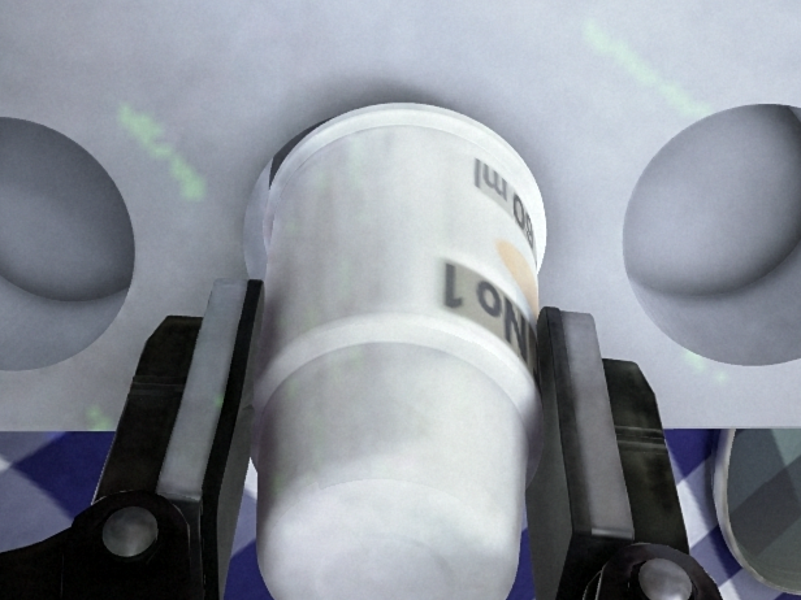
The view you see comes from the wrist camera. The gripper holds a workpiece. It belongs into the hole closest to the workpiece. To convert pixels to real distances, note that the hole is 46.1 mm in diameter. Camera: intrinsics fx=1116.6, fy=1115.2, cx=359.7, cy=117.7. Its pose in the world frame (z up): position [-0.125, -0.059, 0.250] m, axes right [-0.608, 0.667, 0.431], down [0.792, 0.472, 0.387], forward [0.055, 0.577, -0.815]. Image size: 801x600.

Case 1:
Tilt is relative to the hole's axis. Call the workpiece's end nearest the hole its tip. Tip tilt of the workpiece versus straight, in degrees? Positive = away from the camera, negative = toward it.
-16°
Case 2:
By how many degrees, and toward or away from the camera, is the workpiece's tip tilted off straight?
16 degrees, toward the camera.
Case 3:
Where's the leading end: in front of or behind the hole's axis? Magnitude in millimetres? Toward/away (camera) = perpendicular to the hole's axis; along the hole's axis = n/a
in front, 5.8 mm
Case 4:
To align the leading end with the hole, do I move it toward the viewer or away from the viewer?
away
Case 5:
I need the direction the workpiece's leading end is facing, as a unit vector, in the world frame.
[-0.34, 0.35, -0.87]
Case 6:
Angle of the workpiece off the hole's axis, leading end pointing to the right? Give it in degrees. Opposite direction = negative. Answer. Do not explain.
1
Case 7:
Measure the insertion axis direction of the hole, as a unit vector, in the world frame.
[-0.11, 0.51, -0.85]
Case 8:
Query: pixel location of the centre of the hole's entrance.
[376, 242]
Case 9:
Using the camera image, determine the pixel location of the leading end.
[404, 226]
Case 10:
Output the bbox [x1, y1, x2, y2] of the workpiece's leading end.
[265, 100, 543, 338]
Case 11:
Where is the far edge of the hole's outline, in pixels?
[370, 368]
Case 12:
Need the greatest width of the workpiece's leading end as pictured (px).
279 px
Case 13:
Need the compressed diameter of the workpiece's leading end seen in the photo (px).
237 px
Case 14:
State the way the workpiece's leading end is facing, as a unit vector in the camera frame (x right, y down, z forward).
[0.06, -0.44, 0.89]
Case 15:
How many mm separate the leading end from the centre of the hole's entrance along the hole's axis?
9.8 mm
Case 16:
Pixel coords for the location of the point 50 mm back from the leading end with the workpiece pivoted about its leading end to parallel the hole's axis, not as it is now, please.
[403, 338]
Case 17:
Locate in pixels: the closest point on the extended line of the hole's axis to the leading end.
[374, 258]
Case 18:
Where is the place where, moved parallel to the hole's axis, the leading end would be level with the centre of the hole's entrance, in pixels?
[404, 210]
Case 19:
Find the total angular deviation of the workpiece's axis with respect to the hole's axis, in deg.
16°
